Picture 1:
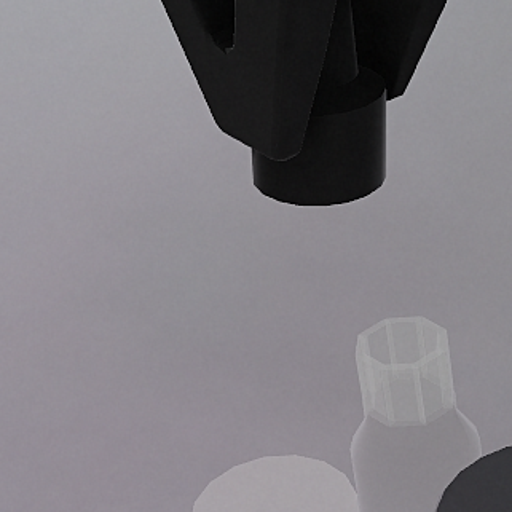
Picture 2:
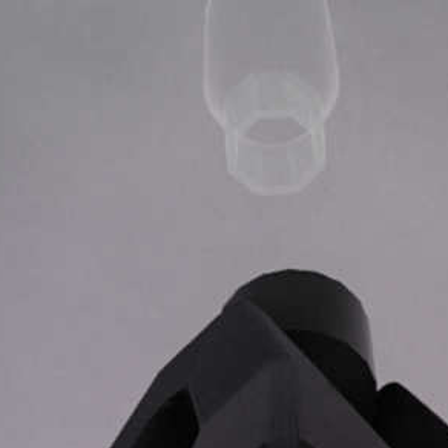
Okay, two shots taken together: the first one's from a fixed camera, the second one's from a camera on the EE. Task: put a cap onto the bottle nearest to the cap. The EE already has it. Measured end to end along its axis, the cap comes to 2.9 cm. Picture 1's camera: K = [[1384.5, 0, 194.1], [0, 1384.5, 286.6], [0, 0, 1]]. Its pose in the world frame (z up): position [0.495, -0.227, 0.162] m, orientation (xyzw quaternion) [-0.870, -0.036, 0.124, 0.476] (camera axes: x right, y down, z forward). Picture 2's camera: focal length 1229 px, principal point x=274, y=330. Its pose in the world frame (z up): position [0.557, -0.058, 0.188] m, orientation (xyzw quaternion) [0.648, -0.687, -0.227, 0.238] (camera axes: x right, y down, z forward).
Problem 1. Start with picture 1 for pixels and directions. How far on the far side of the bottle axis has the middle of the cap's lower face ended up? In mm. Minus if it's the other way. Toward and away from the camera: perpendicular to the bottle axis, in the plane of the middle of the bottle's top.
0.6
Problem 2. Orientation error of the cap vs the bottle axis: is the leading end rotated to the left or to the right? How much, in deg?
5.7 deg left
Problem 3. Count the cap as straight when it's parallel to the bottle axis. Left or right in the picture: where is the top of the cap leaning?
Right
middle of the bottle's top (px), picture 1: x=400, y=342
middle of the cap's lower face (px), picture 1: x=319, y=175
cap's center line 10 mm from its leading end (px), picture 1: x=316, y=109
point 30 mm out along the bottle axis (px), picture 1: x=377, y=162
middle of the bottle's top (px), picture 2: x=276, y=153
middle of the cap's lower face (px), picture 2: x=293, y=335
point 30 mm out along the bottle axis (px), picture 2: x=285, y=285
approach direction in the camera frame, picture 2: [-0.03, -0.62, 0.78]
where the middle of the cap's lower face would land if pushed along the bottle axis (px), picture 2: x=283, y=204
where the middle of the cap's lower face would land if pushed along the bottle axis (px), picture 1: x=345, y=347
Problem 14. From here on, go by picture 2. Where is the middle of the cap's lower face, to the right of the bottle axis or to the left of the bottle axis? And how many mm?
0.5 mm right
